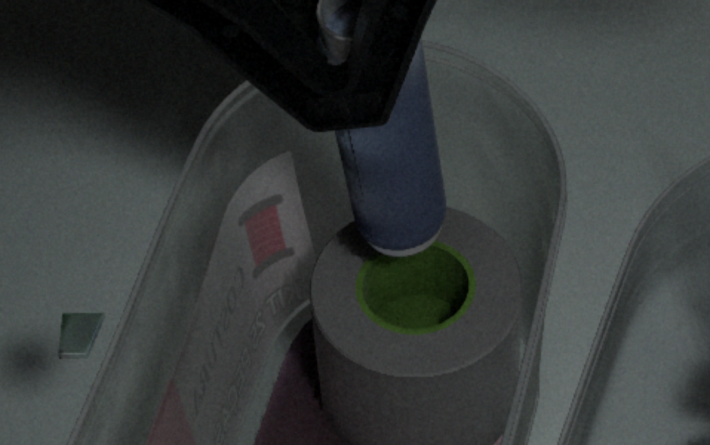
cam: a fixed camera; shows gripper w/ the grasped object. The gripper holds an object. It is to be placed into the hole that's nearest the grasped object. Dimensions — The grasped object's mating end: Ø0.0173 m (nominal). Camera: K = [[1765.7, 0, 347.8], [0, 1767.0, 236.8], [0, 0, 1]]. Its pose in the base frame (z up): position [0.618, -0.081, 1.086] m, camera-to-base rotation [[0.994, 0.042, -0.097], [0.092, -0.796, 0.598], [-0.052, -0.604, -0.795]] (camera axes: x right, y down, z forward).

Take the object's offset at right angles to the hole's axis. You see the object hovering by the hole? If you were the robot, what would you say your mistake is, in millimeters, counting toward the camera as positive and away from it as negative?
-3.0 mm

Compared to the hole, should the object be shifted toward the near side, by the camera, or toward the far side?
Toward the near side, 3.0 mm.

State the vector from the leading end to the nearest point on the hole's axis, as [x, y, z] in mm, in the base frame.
[2.2, -2.8, 0.0]

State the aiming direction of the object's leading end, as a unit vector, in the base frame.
[0.05, 0.05, -1.00]

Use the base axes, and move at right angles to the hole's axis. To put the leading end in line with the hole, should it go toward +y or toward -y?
-y

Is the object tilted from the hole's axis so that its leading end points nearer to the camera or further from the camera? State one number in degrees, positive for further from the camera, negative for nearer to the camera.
2

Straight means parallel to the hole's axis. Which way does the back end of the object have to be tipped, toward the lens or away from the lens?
Away from the lens

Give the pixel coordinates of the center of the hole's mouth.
x=415, y=285

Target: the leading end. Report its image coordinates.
x=403, y=226

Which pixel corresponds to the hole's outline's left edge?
x=362, y=287

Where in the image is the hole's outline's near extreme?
x=417, y=329

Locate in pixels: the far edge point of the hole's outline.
x=413, y=242

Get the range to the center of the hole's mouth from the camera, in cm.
33.8 cm

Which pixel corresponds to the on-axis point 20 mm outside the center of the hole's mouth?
x=413, y=221

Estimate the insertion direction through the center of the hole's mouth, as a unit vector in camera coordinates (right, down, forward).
[0.05, 0.60, 0.80]

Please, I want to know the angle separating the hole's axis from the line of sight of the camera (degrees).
36 degrees

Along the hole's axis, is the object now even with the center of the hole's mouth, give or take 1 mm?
No

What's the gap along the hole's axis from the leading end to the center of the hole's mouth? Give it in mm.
14.8 mm

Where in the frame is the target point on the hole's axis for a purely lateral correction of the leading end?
x=413, y=238

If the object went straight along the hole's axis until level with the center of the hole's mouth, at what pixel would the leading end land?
x=405, y=273
